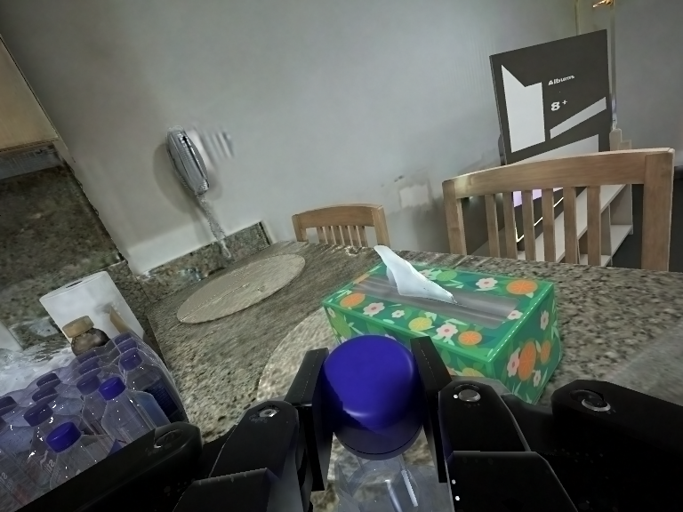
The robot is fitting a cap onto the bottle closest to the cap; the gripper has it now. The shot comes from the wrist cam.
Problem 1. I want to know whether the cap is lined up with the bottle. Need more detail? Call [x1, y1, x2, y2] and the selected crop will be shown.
[260, 272, 500, 512]
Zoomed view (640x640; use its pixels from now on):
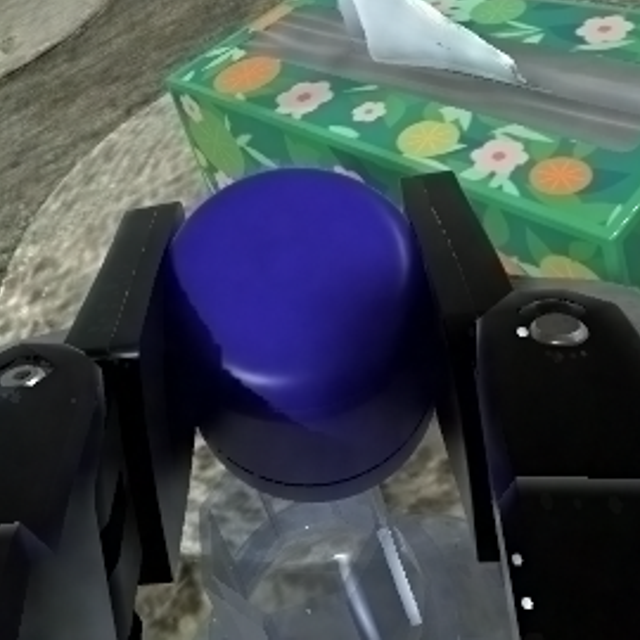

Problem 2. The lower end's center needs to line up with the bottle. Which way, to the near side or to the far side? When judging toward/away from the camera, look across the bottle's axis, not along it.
near side

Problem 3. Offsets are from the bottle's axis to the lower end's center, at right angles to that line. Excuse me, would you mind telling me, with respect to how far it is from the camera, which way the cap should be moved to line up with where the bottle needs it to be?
Nearer the camera

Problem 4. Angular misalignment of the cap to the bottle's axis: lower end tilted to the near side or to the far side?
far side

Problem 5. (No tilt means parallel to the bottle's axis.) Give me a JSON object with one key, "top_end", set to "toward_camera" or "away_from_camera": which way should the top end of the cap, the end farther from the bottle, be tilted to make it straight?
{"top_end": "away_from_camera"}

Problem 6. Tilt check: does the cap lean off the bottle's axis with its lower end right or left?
left

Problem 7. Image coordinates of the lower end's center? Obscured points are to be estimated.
(310, 366)

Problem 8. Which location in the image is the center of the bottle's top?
(288, 518)

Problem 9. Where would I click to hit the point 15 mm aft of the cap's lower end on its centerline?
(294, 292)

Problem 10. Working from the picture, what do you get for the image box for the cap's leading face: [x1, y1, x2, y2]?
[189, 258, 437, 504]

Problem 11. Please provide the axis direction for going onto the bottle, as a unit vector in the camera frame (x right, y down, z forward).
[0.31, 0.90, 0.32]

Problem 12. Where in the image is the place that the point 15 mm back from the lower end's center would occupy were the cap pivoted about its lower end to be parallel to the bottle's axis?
(273, 268)

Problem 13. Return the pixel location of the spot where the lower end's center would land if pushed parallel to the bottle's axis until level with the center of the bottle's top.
(346, 462)

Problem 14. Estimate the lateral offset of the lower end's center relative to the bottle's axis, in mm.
9.6
